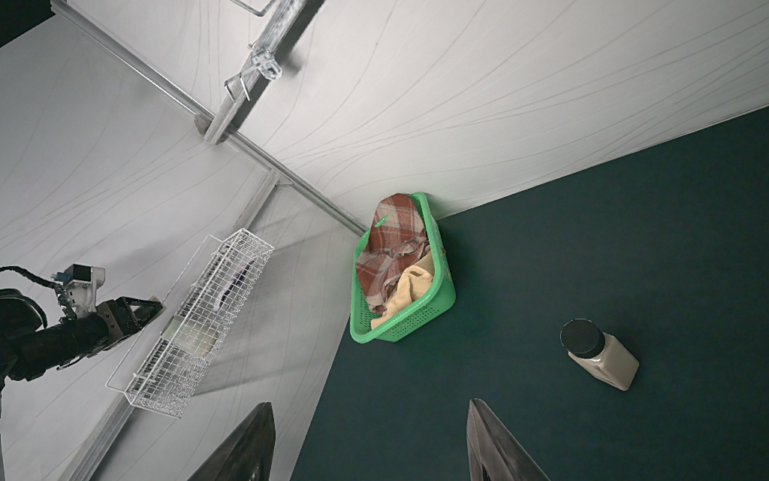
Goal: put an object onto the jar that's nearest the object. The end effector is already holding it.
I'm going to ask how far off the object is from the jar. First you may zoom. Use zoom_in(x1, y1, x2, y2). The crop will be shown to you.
zoom_in(120, 270, 220, 370)
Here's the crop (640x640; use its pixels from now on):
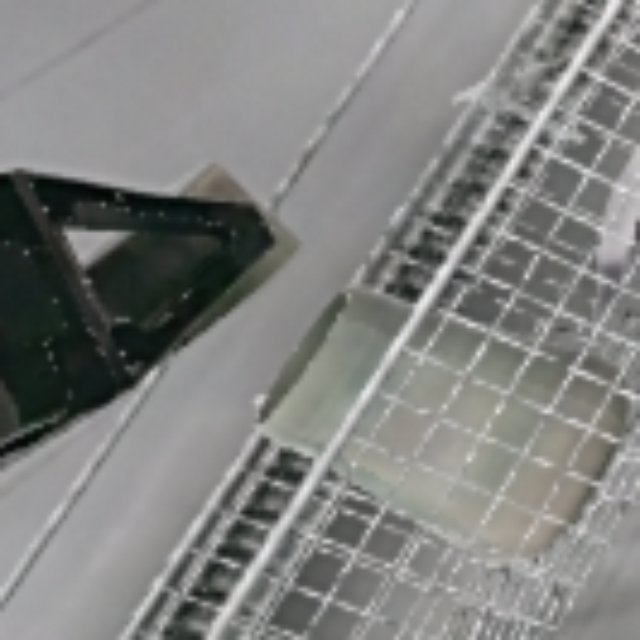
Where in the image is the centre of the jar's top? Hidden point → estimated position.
(302, 355)
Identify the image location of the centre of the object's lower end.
(226, 301)
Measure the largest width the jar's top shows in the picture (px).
174
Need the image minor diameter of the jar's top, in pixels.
18
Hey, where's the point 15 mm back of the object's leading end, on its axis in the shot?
(187, 267)
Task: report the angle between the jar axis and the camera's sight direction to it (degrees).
84
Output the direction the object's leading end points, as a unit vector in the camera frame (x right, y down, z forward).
[0.55, 0.77, 0.34]
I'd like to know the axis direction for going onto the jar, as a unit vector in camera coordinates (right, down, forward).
[0.71, 0.53, 0.46]
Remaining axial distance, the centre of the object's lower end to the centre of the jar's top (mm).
24.6 mm
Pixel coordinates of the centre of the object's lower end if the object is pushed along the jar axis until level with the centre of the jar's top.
(309, 336)
